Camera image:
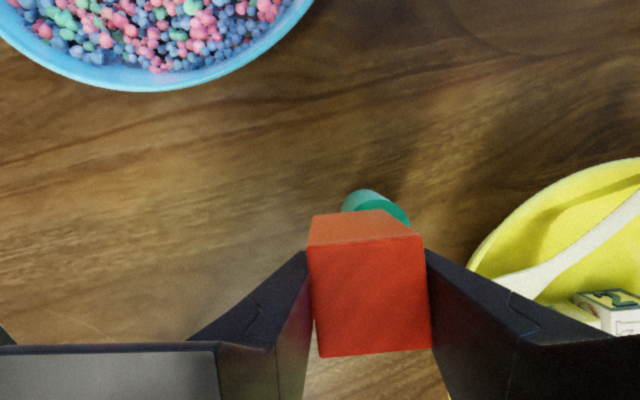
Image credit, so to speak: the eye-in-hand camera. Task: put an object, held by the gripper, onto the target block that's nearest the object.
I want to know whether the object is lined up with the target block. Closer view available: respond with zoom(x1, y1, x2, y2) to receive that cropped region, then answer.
zoom(250, 120, 460, 330)
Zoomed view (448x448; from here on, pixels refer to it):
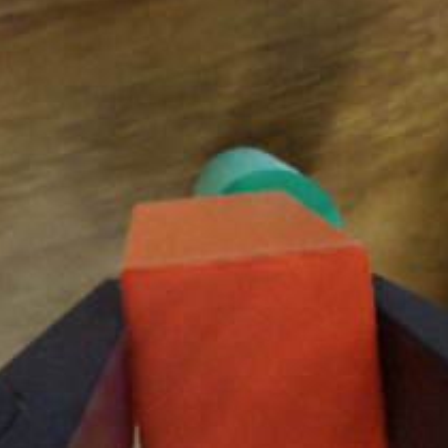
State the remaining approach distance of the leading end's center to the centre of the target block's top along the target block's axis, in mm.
Unclear from nearly end-on: about 3 to 21 mm. A look from the side would help.
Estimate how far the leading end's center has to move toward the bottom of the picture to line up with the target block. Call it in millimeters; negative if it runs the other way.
-4.5
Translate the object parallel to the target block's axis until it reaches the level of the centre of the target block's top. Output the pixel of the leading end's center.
[212, 257]
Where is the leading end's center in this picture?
[217, 270]
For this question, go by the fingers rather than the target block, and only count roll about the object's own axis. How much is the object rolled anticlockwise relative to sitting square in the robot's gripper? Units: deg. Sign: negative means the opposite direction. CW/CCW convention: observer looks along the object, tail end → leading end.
+6
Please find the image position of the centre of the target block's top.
[273, 236]
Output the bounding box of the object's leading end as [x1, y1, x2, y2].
[132, 185, 301, 354]
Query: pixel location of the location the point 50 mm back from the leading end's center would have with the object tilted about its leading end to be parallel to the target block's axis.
[249, 353]
